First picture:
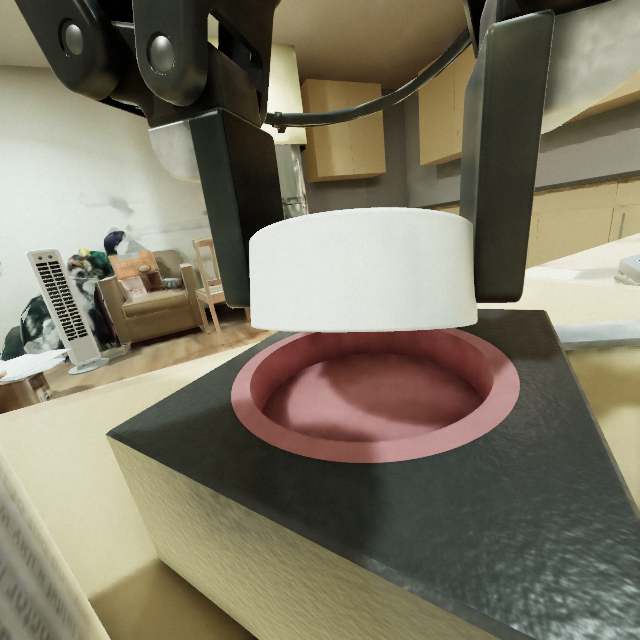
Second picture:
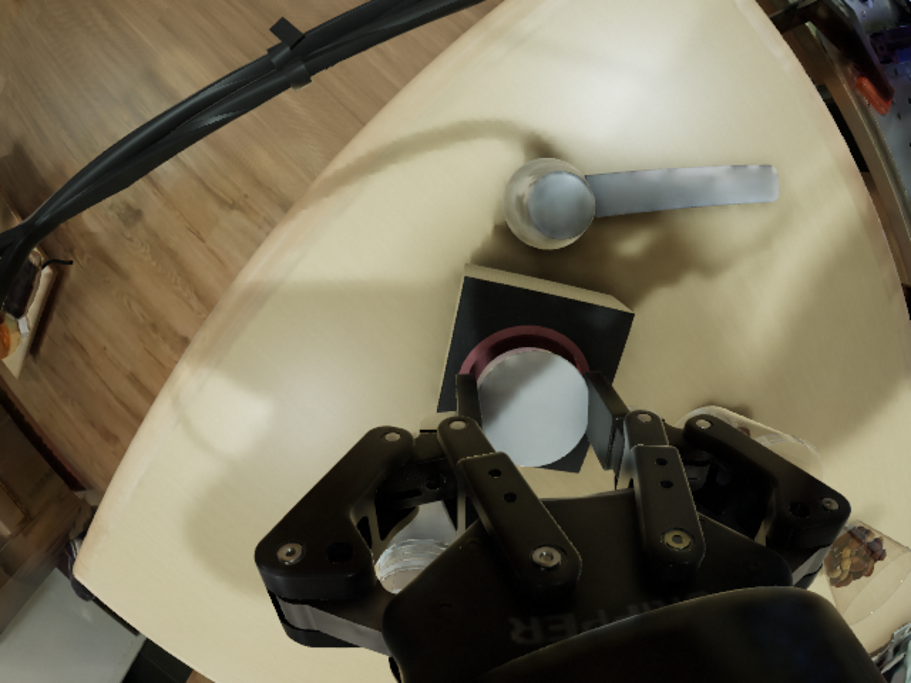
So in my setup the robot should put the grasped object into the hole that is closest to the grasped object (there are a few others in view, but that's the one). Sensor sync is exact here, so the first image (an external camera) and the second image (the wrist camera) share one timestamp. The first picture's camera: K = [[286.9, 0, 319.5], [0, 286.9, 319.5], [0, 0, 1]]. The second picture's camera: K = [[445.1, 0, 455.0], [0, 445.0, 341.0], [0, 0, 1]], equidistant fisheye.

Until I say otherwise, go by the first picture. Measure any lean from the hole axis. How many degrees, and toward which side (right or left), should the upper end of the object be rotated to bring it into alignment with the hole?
4° to the left

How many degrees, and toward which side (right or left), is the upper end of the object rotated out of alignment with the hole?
4° to the right

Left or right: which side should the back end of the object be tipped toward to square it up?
Left

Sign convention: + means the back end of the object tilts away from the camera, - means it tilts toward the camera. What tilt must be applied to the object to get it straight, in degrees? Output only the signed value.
-16

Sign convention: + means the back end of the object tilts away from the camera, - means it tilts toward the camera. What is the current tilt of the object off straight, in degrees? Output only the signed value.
+16
